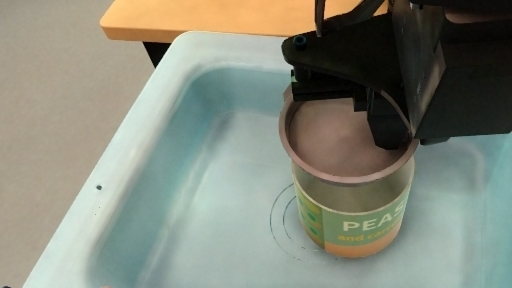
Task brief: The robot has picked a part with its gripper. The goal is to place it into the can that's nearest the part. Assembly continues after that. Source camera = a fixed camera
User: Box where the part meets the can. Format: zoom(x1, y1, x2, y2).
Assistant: zoom(252, 10, 512, 270)
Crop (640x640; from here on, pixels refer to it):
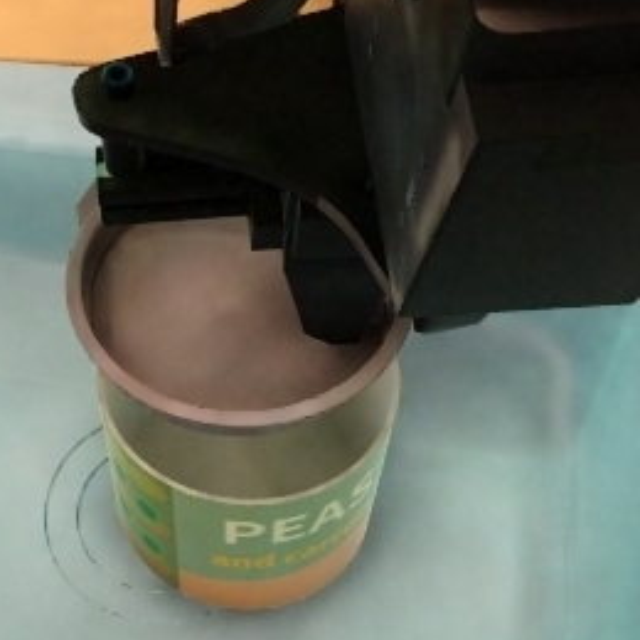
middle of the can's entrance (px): (244, 371)
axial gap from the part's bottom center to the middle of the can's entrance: 17.5 mm
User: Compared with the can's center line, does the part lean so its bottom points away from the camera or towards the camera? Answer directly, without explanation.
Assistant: away
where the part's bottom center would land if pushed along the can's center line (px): (232, 355)
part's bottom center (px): (233, 305)
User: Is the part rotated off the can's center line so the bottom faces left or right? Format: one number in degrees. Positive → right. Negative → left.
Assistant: -1
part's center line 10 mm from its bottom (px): (235, 276)
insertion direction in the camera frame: [0.16, 0.59, 0.79]
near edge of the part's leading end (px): (229, 436)
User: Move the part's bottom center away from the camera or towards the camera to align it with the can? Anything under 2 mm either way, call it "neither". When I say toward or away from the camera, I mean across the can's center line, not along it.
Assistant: towards
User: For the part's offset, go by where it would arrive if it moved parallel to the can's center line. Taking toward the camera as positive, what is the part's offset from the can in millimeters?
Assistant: -4.1 mm
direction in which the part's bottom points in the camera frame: [0.15, 0.55, 0.82]
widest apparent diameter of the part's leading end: 300 px
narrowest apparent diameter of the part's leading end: 241 px
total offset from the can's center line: 4.8 mm
